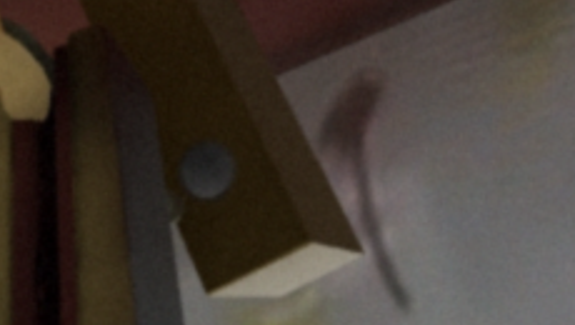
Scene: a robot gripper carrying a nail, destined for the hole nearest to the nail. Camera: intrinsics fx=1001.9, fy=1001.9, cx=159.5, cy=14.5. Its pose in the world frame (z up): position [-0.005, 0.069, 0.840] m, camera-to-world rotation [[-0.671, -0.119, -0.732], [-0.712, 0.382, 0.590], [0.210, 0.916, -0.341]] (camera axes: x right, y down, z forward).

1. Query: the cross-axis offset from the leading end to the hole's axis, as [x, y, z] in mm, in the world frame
[-1.6, -4.1, -6.7]
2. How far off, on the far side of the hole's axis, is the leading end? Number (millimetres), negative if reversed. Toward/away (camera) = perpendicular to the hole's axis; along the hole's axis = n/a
0
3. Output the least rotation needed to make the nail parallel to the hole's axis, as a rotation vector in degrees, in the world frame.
[-7, -16, 4]
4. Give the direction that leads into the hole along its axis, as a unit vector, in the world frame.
[-0.93, 0.37, 0.00]
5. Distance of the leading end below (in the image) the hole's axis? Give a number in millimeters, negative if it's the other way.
8
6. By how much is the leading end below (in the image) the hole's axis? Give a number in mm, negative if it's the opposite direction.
8
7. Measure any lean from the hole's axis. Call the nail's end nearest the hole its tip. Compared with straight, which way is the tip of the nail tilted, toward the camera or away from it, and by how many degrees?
Toward the camera, 6°
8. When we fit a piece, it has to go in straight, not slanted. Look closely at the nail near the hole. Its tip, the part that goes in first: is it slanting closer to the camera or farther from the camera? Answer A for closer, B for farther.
A
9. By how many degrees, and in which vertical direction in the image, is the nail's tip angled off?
17° down
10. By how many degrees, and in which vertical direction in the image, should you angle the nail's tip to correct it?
17° up
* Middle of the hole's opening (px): (207, 171)
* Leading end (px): (168, 208)
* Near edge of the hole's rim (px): (231, 177)
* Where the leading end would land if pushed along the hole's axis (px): (192, 214)
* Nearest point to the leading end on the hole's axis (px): (183, 162)
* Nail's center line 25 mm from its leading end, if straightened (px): (107, 195)
